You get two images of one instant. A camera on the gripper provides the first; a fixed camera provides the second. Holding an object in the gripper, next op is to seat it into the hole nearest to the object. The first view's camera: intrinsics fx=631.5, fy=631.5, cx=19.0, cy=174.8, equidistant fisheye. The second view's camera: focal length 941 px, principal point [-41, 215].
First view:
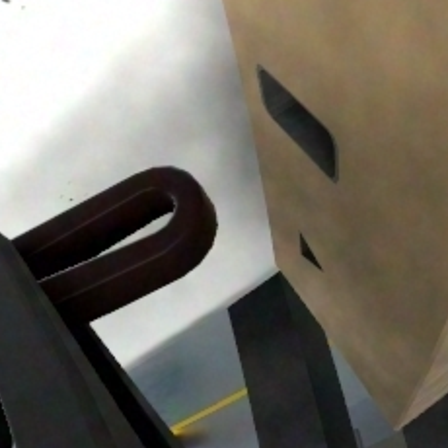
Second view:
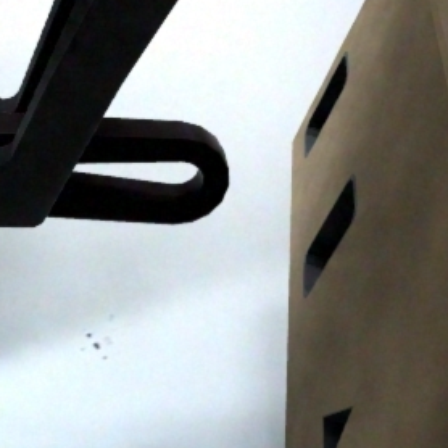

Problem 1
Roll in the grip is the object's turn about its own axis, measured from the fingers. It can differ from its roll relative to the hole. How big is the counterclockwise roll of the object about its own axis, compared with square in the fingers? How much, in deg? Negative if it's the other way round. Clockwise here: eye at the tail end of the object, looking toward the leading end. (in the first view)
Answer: 6.2
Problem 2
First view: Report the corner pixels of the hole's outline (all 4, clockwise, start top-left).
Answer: [257, 63], [334, 136], [335, 183], [266, 111]
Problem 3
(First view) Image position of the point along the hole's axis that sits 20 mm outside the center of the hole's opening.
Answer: [188, 191]
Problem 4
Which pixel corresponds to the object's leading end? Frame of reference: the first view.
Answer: [208, 196]
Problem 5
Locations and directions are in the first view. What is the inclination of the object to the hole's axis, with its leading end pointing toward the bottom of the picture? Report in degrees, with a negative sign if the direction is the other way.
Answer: 3.5
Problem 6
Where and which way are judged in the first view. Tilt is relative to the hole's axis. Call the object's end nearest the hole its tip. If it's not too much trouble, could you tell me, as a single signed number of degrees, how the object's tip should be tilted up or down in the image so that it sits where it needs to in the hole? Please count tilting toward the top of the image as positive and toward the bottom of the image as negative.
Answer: +3.5°
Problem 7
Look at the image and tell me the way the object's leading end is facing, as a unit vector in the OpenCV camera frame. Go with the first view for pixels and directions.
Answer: [0.82, -0.47, -0.32]
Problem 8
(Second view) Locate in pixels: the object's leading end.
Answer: [227, 176]
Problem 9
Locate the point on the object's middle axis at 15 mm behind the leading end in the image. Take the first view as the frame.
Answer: [117, 244]
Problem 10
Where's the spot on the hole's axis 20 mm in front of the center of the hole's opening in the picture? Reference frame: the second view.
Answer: [209, 199]
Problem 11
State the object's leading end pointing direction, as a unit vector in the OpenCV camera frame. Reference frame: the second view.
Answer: [0.99, 0.06, -0.10]
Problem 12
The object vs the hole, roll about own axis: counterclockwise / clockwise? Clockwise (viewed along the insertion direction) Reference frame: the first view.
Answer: counterclockwise
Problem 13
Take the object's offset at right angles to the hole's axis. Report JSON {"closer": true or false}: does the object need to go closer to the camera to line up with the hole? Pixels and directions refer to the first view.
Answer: {"closer": false}
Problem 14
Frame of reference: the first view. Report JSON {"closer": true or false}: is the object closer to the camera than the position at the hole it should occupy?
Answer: {"closer": true}
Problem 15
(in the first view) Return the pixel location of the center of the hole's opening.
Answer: [297, 122]
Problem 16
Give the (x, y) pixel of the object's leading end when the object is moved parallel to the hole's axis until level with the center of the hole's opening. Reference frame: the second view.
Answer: [339, 210]
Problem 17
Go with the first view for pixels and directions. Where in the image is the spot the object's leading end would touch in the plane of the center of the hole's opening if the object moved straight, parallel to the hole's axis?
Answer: [312, 130]
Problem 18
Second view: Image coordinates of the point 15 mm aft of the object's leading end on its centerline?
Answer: [135, 171]
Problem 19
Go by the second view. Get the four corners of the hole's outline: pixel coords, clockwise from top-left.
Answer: [352, 173], [355, 216], [304, 298], [305, 255]
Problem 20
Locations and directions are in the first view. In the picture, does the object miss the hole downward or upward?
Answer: It misses downward in the picture.
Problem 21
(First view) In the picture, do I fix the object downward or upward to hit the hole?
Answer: Fix it upward in the picture.
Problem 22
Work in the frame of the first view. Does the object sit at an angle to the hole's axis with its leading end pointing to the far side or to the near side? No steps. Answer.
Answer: near side
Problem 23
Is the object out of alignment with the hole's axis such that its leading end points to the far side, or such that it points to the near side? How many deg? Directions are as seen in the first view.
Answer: 14.0 degrees to the near side
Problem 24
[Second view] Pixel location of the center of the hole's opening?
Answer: [328, 237]
